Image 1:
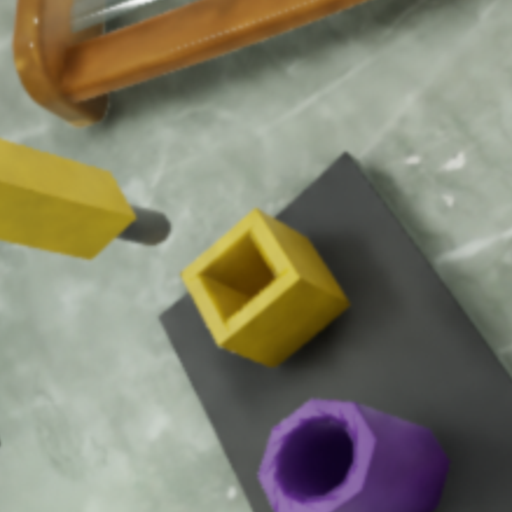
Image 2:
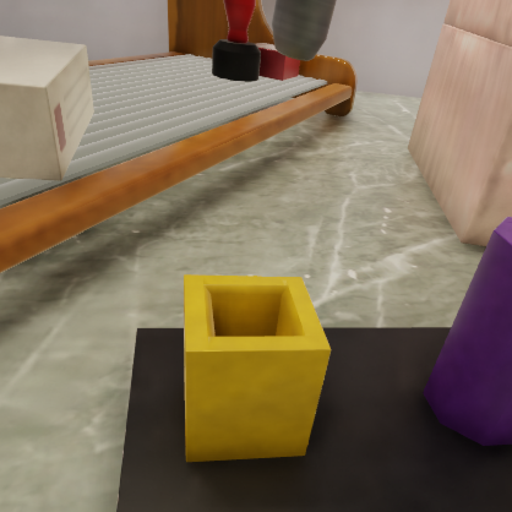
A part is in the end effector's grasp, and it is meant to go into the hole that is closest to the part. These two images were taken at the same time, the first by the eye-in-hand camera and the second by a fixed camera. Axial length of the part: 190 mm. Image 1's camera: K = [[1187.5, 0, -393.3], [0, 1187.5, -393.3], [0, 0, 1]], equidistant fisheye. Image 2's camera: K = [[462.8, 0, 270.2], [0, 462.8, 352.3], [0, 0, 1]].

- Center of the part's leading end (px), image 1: (161, 230)
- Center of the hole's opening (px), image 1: (237, 276)
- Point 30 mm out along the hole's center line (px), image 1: (175, 244)
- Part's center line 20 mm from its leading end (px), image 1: (107, 217)
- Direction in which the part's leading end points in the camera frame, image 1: [0.85, 0.45, 0.28]
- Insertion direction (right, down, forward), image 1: [0.79, 0.58, 0.21]
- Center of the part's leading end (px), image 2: (293, 54)
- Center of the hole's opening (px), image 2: (251, 308)
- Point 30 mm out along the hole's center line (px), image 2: (267, 147)
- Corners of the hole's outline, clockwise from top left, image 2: (206, 285), (286, 286), (302, 334), (210, 334)
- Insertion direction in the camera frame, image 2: [-0.11, 0.78, 0.62]
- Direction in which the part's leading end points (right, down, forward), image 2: [-0.22, 0.69, 0.69]
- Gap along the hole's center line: 42.3 mm
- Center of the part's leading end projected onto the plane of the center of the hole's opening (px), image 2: (264, 300)
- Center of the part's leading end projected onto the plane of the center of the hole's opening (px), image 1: (251, 276)
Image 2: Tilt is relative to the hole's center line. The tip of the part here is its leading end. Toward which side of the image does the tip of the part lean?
Left
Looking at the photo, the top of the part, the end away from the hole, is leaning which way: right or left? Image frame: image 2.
right
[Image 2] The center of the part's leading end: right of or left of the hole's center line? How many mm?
2.3 mm right
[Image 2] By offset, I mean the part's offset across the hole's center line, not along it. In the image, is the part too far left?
No
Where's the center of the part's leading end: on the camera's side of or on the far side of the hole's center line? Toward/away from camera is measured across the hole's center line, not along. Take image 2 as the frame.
Far side
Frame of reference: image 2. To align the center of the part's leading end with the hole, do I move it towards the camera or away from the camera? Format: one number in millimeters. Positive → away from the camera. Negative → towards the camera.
-3.3
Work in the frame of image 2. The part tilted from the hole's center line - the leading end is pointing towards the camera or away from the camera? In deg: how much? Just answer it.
6 degrees away
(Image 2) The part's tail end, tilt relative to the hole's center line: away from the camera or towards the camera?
Towards
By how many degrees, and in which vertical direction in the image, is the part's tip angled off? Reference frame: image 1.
8° up
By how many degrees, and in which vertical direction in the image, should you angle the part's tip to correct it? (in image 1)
8° down
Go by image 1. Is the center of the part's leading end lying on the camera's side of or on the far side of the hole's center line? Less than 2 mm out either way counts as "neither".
Camera's side
